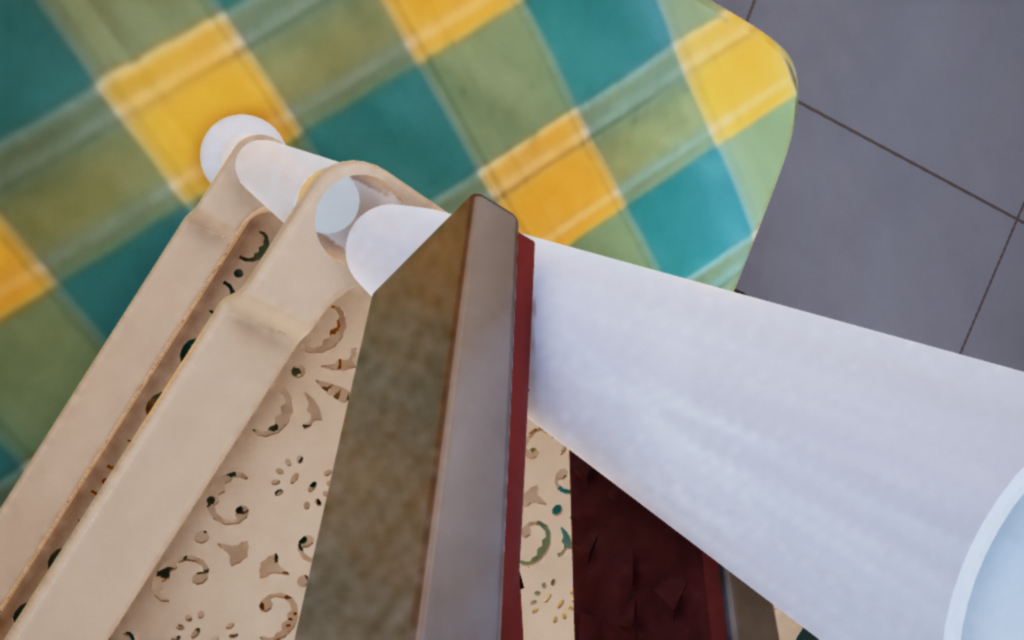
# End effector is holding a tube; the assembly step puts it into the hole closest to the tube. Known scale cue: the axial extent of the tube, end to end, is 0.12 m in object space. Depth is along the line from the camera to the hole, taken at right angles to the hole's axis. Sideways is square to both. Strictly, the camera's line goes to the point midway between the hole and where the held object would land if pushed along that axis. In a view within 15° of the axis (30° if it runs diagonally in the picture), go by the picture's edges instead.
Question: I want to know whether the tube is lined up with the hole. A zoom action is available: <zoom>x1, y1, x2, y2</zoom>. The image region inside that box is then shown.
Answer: <zoom>220, 110, 460, 350</zoom>
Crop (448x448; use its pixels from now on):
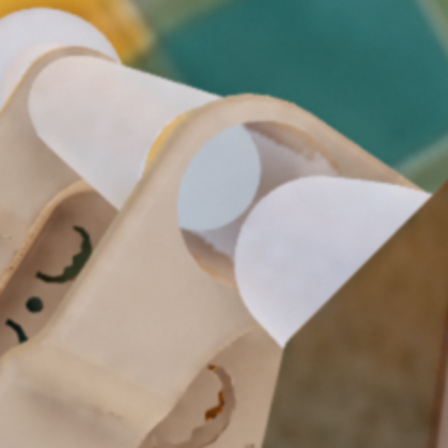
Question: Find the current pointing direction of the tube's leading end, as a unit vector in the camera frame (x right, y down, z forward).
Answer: [-0.39, -0.20, 0.90]
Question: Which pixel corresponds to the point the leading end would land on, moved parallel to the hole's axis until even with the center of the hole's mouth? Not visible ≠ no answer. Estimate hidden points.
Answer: (284, 240)
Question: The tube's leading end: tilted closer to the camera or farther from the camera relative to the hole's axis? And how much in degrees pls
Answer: 1° farther
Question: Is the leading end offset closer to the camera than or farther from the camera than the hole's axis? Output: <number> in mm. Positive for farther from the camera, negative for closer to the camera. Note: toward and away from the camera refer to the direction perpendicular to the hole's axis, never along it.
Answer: 3.3
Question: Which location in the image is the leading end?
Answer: (318, 261)
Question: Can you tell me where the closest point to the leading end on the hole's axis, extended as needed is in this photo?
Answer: (296, 226)
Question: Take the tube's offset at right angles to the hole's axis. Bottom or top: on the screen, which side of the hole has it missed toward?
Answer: bottom
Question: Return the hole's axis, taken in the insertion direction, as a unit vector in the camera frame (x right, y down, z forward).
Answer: [-0.39, -0.23, 0.89]
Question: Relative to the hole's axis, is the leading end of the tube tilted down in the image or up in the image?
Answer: down
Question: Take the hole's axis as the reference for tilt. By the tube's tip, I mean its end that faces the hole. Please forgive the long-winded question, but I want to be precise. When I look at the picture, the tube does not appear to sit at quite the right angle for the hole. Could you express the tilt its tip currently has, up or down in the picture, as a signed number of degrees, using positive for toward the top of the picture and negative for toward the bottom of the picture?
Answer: -2°
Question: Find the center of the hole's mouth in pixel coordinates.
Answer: (264, 208)
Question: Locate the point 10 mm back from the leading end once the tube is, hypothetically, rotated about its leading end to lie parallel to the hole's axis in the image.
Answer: (349, 280)
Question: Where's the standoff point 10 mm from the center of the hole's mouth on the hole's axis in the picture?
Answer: (290, 223)
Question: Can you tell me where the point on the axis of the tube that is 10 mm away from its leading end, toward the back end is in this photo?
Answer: (349, 277)
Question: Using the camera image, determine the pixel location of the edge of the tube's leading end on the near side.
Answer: (244, 218)
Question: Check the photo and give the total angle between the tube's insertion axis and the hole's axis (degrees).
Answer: 2
